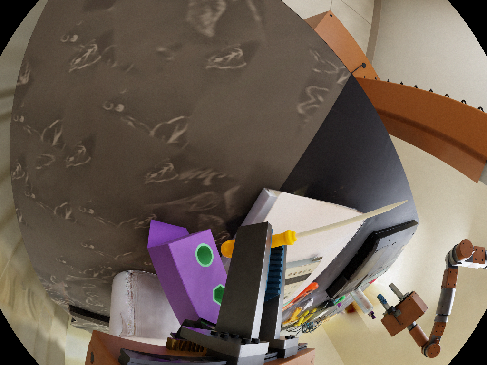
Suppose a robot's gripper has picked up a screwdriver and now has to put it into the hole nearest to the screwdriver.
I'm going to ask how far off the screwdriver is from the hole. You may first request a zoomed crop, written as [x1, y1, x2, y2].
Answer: [160, 200, 260, 300]
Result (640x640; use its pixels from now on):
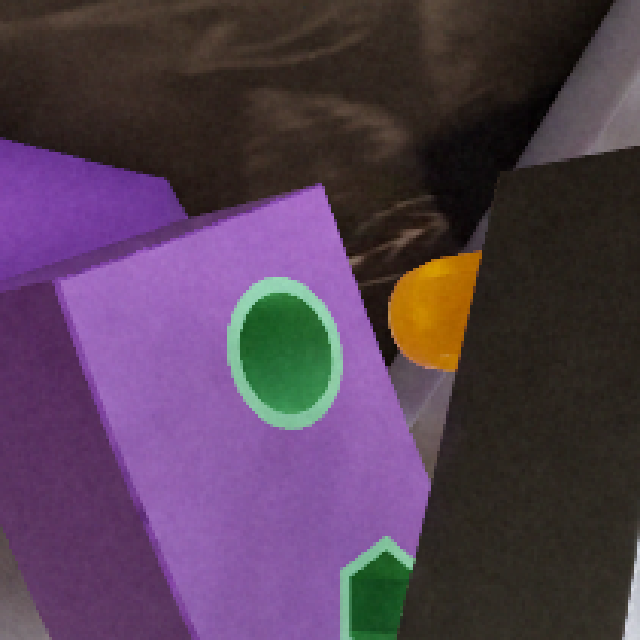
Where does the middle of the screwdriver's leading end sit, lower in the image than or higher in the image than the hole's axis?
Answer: Higher
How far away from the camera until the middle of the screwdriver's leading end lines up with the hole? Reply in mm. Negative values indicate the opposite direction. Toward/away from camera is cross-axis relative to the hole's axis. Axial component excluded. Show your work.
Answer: Leading end at [408, 321], hole at [286, 352]
Gap along the axis ≈ 27.0 mm
Pushed straight in, it lands at [263, 343]
Its miss has a component of 21.6 px nearer to the camera
Scale that way ≈ 5.28 px/mm
Offset = 21.6 / 5.28 = 4.1 mm
Answer: +4.1
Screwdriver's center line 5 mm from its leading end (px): [440, 316]
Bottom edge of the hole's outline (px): [297, 414]
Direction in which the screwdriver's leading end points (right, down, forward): [-0.83, 0.32, 0.46]
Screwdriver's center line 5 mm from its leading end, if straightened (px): [438, 315]
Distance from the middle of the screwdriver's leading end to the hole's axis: 4.4 mm
